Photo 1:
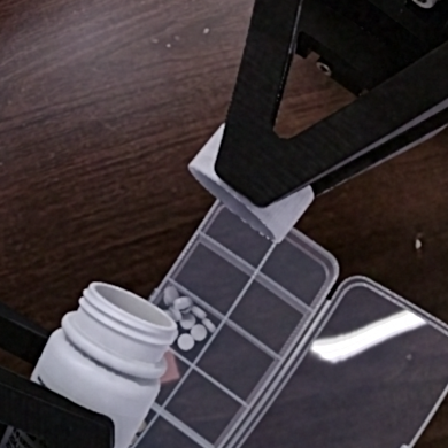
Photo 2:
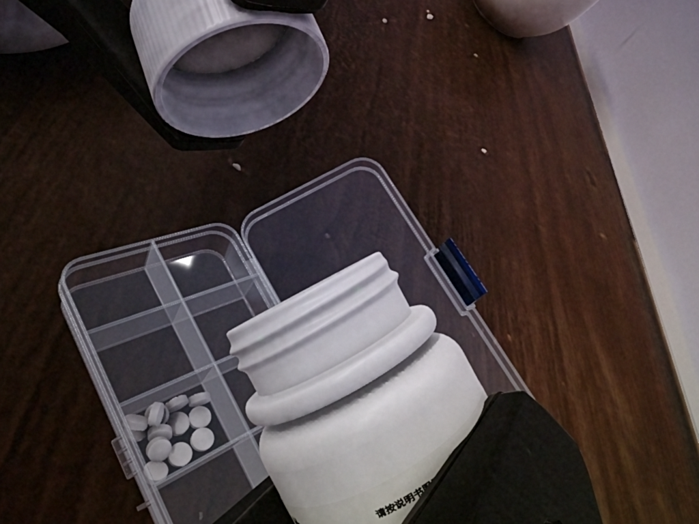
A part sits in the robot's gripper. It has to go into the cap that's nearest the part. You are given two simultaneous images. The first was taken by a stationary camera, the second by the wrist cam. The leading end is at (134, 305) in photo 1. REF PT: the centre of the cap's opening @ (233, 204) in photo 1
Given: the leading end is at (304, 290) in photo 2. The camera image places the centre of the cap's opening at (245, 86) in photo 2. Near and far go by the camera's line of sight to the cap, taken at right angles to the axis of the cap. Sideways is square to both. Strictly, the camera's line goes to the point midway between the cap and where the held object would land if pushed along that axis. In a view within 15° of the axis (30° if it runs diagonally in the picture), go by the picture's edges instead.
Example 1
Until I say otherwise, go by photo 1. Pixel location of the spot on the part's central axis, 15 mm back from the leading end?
(109, 354)
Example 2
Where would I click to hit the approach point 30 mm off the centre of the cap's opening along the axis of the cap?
(158, 295)
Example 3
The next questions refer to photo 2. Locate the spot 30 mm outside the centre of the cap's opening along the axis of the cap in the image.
(309, 250)
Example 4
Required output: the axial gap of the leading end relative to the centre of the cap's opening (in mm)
36
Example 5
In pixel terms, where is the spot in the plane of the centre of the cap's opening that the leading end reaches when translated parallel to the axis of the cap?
(227, 86)
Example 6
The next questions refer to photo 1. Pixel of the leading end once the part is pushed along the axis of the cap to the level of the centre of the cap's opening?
(223, 196)
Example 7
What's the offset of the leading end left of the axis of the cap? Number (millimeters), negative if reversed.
3
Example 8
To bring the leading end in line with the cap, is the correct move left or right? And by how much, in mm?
3 mm right
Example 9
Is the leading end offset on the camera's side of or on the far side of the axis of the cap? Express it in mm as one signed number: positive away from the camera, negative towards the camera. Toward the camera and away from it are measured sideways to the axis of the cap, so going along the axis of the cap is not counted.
0
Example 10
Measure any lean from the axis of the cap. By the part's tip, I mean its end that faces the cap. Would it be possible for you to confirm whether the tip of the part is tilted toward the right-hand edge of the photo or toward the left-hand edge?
It is tilted toward the left-hand edge.
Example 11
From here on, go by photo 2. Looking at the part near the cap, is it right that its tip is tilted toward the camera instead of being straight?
Yes
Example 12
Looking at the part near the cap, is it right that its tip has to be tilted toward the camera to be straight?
No
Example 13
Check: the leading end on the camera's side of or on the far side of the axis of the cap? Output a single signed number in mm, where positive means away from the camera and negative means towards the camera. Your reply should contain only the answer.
-2
